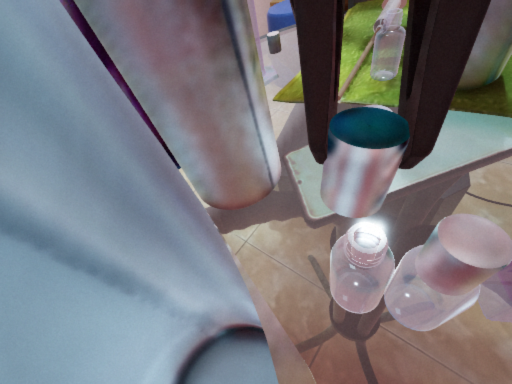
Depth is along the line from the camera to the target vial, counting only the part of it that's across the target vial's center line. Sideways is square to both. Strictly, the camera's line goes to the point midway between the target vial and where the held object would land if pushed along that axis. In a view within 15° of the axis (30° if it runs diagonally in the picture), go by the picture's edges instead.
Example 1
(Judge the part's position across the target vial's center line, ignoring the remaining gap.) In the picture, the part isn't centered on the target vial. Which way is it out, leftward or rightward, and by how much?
Leftward, 6.4 mm
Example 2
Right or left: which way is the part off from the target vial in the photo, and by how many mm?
Left, 6.4 mm
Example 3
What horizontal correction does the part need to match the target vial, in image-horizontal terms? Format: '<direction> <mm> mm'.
right 6.4 mm
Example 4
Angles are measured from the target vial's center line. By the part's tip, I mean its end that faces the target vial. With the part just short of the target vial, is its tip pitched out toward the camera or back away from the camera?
Out toward the camera
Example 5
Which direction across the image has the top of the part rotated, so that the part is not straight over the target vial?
Right
